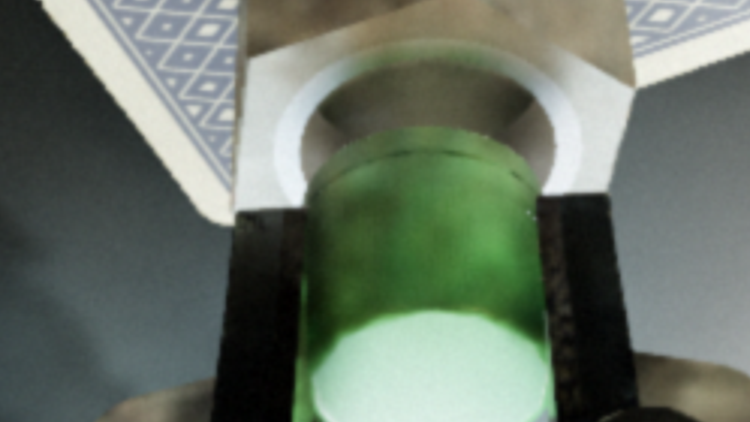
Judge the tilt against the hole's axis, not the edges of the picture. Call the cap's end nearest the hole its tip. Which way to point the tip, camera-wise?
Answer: Away from the camera.

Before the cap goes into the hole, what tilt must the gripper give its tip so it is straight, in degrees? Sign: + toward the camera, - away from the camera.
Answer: -2°

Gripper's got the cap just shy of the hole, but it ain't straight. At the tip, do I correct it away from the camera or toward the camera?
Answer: Away

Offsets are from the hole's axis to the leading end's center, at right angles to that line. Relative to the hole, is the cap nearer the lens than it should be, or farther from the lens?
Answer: Farther

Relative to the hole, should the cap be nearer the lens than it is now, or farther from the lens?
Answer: Nearer

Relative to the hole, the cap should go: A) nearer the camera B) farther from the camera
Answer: A

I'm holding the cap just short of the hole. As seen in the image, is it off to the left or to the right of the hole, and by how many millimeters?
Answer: To the left, 0.7 mm
